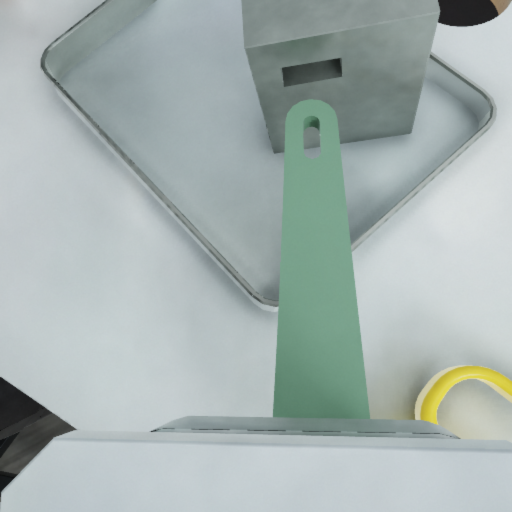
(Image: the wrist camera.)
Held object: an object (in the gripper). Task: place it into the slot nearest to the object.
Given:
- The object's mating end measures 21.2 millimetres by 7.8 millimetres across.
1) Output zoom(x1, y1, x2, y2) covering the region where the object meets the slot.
zoom(200, 0, 490, 290)
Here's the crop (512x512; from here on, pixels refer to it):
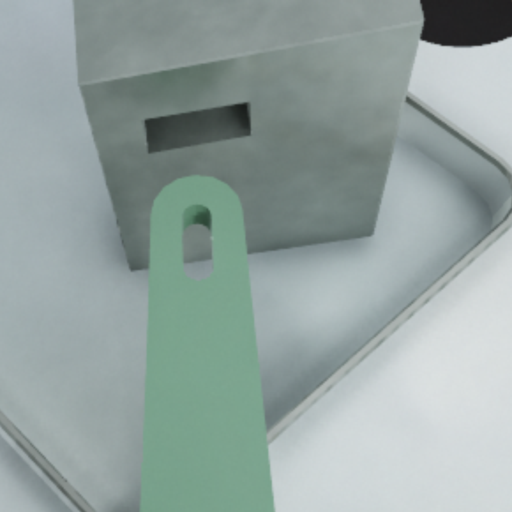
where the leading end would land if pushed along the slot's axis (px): x=189, y=134
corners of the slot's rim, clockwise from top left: x=141, y=119, x=250, y=101, x=251, y=136, x=147, y=153
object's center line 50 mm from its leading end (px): x=201, y=377
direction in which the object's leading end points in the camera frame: [0.01, -0.94, 0.33]
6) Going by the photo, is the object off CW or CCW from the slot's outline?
It's off 4° CW.
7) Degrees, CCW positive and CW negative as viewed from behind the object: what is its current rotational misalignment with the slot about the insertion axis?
-4°
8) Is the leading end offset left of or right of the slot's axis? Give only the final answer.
left
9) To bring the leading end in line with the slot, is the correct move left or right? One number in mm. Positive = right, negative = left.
2
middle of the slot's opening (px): x=197, y=128
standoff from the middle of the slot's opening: 15 mm
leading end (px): x=195, y=185
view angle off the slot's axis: 50°
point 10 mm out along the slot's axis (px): x=201, y=162
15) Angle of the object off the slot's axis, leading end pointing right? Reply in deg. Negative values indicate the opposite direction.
4
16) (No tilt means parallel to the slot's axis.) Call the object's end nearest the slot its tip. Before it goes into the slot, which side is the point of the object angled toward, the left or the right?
It's angled toward the right.
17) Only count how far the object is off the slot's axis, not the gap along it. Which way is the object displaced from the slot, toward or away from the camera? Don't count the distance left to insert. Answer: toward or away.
away
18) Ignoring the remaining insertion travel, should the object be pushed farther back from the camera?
No.
